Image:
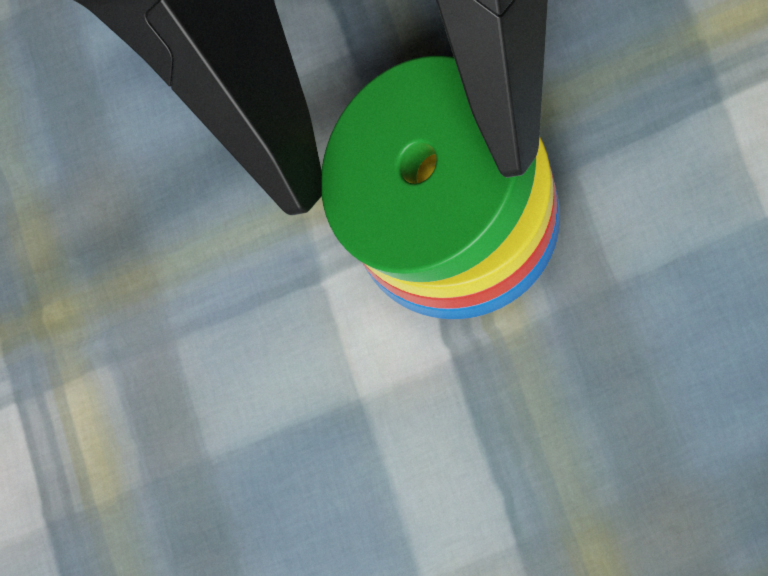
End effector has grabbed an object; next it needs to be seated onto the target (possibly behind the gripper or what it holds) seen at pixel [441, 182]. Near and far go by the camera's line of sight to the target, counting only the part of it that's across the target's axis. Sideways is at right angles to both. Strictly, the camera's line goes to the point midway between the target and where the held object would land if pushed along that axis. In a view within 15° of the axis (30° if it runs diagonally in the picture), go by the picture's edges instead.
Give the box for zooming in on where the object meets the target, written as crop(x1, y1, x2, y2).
crop(260, 0, 710, 450)
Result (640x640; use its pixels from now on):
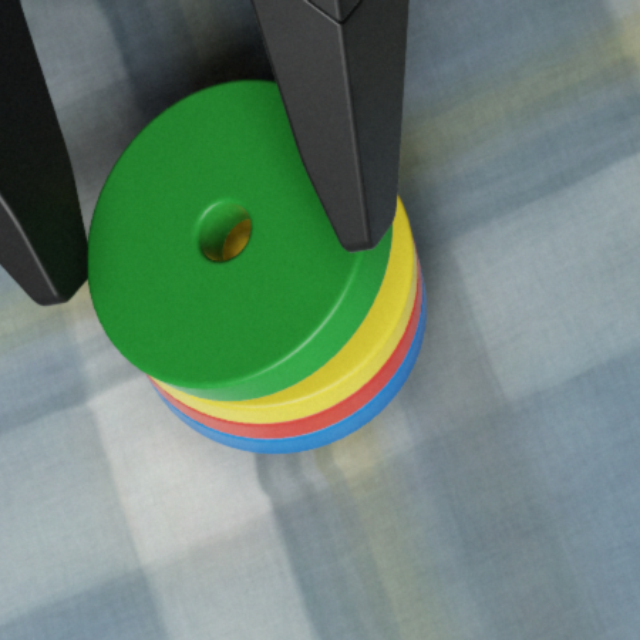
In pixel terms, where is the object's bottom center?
(251, 248)
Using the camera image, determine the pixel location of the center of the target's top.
(258, 260)
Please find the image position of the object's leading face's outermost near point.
(297, 385)
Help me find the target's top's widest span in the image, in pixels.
313 px
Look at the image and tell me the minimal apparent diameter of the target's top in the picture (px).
291 px
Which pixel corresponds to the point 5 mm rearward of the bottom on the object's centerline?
(233, 237)
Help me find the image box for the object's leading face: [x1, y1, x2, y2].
[114, 97, 394, 401]
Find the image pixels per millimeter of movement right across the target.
7.2
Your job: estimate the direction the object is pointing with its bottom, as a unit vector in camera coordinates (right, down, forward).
[0.50, 0.25, 0.83]
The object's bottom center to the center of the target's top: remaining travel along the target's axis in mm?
12.2 mm
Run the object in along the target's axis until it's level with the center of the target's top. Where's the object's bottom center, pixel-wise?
(262, 277)
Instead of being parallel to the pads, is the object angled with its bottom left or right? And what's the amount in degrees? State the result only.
0 deg
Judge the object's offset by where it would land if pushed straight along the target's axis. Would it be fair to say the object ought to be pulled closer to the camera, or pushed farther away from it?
pushed
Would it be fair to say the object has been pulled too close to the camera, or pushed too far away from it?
pulled
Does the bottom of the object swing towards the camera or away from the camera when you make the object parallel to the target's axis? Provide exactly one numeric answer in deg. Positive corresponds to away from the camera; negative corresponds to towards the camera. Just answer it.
8
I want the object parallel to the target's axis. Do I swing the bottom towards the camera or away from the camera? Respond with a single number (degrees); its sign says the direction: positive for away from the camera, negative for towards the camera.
8
